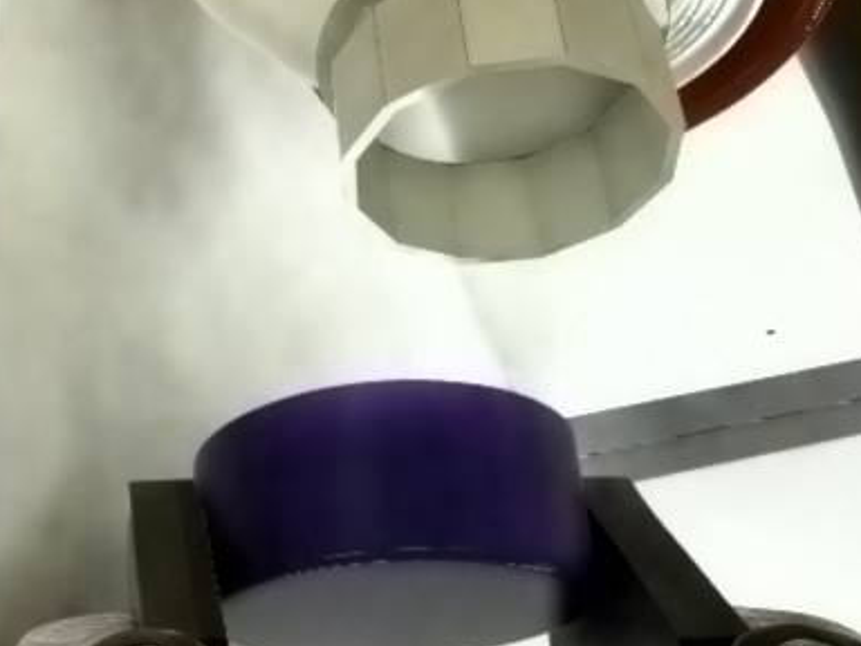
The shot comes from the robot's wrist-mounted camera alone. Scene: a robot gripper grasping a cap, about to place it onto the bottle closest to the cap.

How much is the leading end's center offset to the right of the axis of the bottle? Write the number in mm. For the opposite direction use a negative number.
-18
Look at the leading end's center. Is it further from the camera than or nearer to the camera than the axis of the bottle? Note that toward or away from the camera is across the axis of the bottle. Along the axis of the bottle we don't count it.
Further
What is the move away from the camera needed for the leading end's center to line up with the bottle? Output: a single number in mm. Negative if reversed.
-11
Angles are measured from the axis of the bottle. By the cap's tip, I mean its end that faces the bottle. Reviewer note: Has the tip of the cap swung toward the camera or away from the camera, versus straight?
The tip has swung 7° toward the camera.
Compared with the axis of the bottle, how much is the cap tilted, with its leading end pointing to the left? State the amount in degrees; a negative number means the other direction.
-1
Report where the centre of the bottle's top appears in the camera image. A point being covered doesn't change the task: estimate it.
(508, 170)
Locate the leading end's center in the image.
(377, 454)
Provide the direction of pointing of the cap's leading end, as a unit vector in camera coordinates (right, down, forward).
[-0.01, -0.90, 0.44]
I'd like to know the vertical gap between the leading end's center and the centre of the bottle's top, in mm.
27
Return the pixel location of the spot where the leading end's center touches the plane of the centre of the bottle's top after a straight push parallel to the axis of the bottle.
(355, 250)
